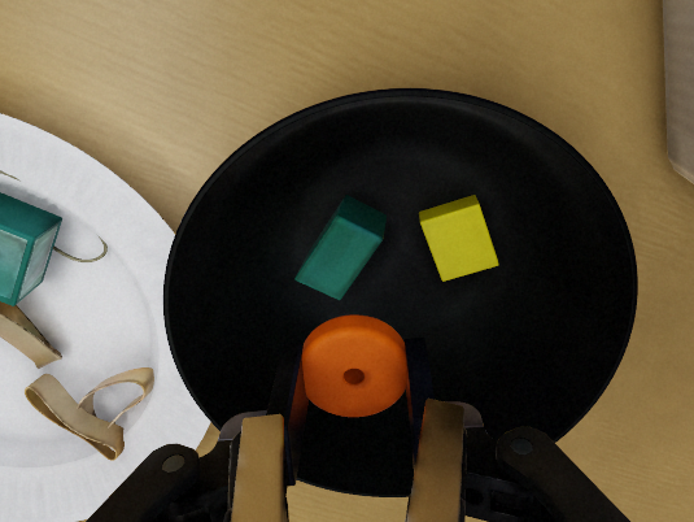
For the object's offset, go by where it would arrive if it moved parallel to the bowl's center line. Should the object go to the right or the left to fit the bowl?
It should go to the right.
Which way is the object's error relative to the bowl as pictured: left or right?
Left
